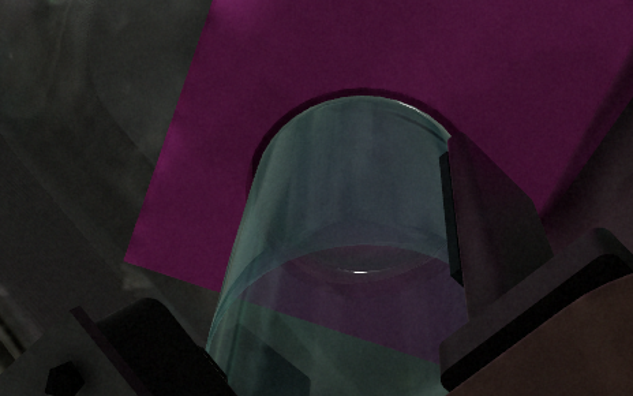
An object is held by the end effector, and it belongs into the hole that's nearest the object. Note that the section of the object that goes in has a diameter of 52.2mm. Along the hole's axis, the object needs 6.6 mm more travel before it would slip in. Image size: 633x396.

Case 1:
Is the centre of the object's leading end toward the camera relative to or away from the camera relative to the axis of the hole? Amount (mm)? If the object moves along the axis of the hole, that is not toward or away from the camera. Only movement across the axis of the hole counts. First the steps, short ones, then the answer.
Leading end at (363, 191), hole at (364, 198)
Gap along the axis ≈ 6.6 mm
Pushed straight in, it lands at (363, 178)
Its miss has a component of 20.1 px toward the camera
Scale that way ≈ 3.64 px/mm
Offset = 20.1 / 3.64 = 5.5 mm
Final answer: Toward, 5.5 mm
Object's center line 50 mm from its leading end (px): (364, 310)
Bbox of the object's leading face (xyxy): [258, 93, 467, 279]
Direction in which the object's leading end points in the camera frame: [-0.04, -0.49, 0.87]
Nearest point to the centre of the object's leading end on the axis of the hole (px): (364, 211)
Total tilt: 1°
